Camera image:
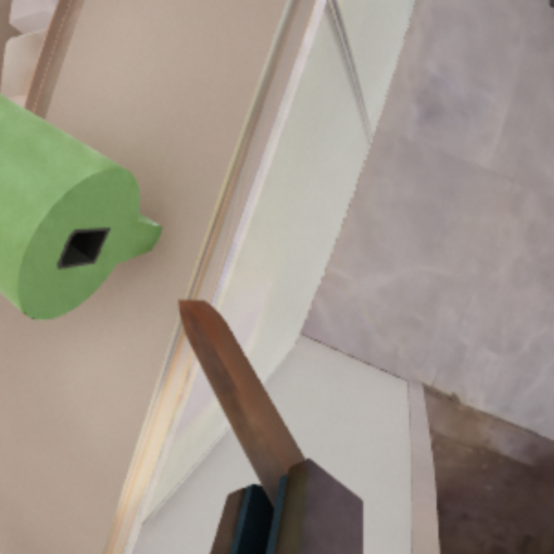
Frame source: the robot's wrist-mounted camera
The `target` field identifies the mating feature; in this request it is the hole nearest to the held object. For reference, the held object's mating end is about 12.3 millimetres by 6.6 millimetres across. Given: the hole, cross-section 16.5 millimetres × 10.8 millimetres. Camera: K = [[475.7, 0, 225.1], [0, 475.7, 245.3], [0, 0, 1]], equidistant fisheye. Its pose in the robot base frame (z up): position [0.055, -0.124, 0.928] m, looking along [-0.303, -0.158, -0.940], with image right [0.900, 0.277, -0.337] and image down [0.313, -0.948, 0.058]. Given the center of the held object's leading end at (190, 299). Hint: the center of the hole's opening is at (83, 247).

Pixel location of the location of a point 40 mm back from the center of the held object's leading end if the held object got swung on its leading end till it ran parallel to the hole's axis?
(330, 390)
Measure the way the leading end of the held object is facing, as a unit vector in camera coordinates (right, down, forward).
[-0.46, -0.81, 0.36]
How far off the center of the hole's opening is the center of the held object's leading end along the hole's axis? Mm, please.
38.2 mm
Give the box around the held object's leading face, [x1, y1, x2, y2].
[174, 298, 206, 301]
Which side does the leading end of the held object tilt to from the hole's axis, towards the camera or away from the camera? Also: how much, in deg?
away, 4 degrees
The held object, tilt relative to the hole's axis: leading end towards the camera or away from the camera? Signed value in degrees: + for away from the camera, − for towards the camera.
+4
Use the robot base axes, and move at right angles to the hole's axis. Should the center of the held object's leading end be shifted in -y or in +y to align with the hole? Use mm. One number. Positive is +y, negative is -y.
-8.2
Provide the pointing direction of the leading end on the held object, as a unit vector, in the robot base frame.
[-0.78, 0.58, -0.23]
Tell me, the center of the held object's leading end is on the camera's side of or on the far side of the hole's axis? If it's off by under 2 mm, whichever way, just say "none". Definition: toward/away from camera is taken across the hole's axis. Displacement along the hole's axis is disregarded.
camera's side
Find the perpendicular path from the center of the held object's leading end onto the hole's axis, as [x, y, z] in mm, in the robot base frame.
[-1.8, -8.2, -7.4]
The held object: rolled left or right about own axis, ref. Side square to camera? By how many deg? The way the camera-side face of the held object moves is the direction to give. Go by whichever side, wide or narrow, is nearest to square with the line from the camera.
left, 30 degrees
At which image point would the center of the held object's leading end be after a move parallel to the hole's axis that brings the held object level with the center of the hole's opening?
(79, 223)
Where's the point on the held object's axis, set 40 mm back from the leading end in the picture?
(269, 447)
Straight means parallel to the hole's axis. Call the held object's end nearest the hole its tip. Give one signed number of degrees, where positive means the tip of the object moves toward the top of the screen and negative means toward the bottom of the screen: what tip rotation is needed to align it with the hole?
-27
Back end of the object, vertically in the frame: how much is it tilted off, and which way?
27°, down
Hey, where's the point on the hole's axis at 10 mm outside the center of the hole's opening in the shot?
(108, 265)
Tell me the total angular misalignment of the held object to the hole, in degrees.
28 degrees
